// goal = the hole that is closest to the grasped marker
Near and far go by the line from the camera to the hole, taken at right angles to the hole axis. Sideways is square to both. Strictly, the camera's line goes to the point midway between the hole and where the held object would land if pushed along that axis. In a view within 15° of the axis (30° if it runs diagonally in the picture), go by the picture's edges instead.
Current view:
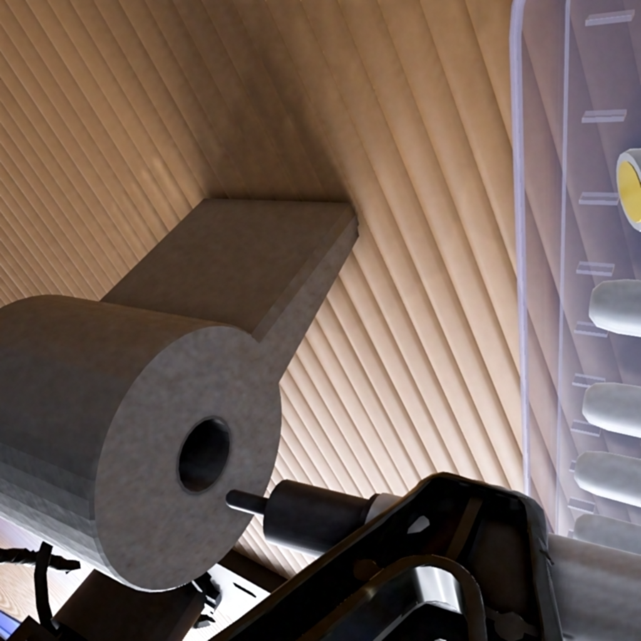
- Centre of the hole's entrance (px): [205, 455]
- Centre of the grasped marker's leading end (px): [227, 496]
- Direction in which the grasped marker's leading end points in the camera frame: [-0.89, -0.09, 0.46]
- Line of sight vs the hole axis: 51 deg
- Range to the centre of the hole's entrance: 10.4 cm
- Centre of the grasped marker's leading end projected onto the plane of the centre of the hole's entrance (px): [179, 478]
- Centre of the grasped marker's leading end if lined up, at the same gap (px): [252, 470]
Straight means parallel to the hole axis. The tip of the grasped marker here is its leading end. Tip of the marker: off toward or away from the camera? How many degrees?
Toward, 3°
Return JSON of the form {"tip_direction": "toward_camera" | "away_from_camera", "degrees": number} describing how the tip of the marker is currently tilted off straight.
{"tip_direction": "toward_camera", "degrees": 3}
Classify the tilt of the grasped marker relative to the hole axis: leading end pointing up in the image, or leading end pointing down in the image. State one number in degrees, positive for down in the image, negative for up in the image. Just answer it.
4
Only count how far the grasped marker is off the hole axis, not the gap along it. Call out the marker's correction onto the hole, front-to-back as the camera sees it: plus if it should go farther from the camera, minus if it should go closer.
+4.1 mm
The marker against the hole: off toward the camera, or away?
toward the camera
